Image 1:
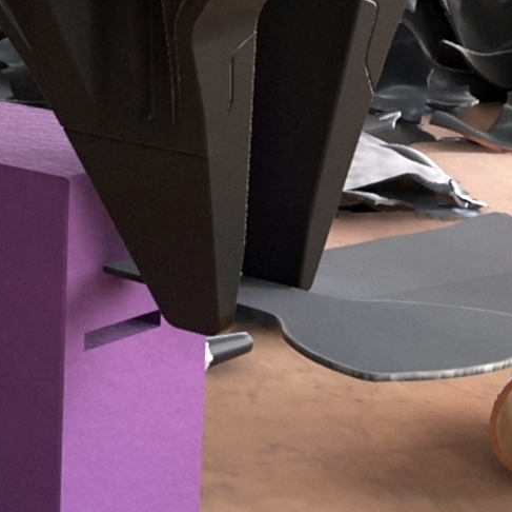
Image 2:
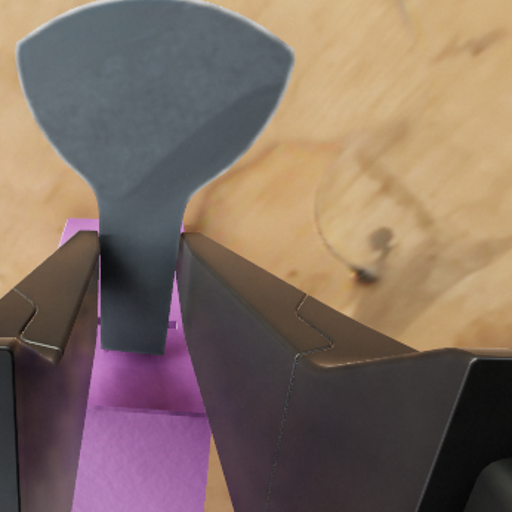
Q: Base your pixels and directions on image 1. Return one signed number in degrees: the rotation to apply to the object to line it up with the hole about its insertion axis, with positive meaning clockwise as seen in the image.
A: -3
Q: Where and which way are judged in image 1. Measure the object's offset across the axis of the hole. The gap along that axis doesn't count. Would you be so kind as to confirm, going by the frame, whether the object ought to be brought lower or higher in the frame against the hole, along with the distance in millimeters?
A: Lower, 10.9 mm
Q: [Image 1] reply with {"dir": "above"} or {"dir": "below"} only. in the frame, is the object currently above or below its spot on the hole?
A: {"dir": "above"}
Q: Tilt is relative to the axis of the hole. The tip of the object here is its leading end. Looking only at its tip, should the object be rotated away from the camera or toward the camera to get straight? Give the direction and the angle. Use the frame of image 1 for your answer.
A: Toward the camera, 2°
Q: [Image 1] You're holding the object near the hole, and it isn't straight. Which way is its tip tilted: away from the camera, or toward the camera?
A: away
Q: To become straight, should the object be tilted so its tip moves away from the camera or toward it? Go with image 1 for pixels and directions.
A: It should be tilted so its tip moves toward the camera.
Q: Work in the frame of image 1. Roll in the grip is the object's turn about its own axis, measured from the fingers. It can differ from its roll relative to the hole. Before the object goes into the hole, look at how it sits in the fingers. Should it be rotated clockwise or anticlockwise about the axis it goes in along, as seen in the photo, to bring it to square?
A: It should be rotated anticlockwise.
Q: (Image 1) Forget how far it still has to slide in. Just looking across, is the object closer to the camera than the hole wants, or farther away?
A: closer
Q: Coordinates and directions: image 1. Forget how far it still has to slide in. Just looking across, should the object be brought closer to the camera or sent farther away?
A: farther away
